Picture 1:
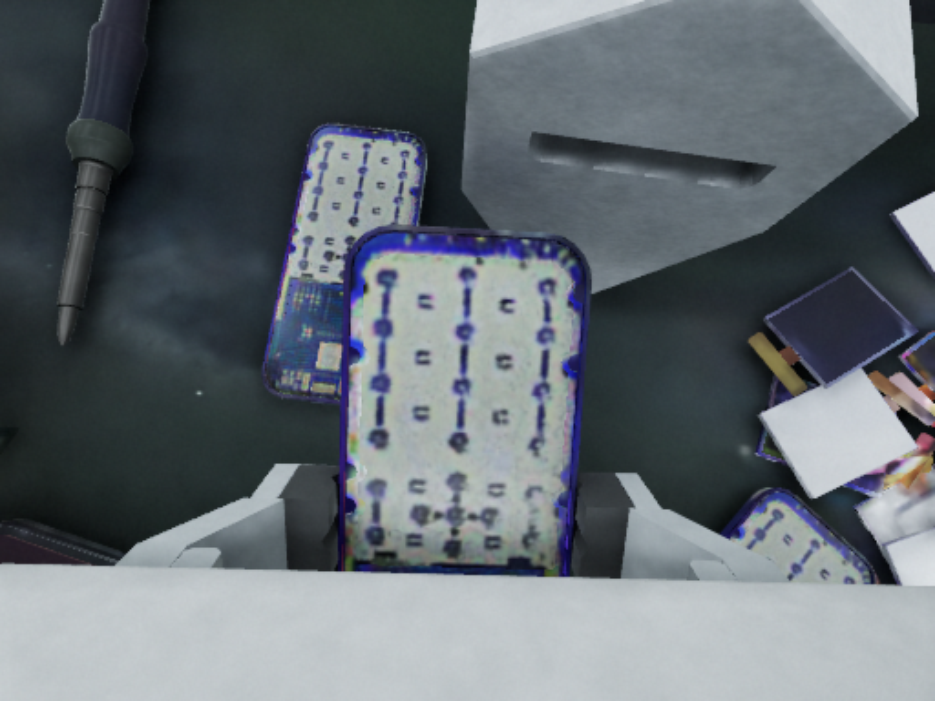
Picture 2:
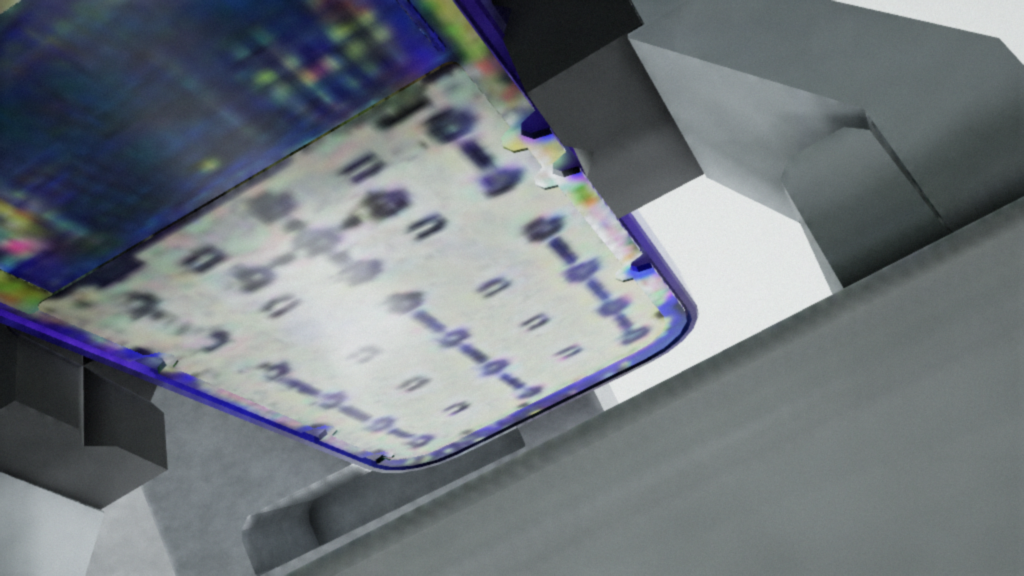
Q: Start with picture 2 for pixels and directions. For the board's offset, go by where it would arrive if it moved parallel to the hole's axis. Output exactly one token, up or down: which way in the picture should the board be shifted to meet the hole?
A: down

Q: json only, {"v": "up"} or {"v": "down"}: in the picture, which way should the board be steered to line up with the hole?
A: {"v": "down"}

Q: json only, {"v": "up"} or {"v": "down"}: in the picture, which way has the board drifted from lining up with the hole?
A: {"v": "up"}

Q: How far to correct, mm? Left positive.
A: 31.0 mm

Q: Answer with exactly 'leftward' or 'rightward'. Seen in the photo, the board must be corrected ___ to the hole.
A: leftward

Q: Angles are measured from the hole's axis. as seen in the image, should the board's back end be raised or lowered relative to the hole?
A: it should be lowered.

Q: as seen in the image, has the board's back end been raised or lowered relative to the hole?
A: it's been raised.

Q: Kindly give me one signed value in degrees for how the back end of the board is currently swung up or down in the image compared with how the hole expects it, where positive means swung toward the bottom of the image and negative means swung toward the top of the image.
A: -15°

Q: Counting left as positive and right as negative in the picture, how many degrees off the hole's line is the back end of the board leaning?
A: 13°

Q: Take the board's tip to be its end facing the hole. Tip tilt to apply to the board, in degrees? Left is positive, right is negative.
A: +13°
